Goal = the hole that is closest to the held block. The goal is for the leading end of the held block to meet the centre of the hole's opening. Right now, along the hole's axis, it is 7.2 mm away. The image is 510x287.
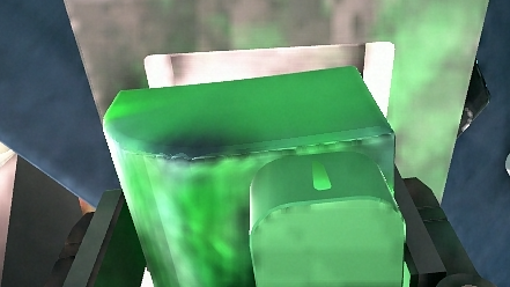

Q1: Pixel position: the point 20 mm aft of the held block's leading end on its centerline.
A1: (251, 230)
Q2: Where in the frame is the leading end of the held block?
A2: (251, 184)
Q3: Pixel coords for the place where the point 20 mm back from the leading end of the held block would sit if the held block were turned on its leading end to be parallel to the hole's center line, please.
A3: (251, 237)
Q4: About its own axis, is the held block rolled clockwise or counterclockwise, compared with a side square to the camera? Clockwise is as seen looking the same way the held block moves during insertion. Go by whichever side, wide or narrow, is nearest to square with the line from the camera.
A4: counterclockwise
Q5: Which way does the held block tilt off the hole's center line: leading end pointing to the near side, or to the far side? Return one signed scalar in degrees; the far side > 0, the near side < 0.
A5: 6
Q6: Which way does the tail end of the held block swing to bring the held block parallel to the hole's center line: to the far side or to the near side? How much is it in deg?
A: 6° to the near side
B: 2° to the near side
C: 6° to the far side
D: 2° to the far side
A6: C
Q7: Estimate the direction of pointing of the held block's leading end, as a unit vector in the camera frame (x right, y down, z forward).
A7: [-0.01, -0.45, 0.89]
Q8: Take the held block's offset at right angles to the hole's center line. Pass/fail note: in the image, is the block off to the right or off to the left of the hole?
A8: Off to the left
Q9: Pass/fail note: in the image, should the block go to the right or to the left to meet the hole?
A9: To the right
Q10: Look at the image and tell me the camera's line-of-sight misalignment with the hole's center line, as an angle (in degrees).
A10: 38
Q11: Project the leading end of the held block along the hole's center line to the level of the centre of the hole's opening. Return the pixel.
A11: (251, 168)
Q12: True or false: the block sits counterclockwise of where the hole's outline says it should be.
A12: True.
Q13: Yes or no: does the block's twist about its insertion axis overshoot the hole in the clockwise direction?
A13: No
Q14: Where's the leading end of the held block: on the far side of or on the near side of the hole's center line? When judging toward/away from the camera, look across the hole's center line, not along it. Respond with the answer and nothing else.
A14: far side
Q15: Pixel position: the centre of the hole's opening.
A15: (273, 157)
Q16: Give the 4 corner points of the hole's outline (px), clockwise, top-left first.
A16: (142, 55), (395, 41), (371, 234), (184, 243)
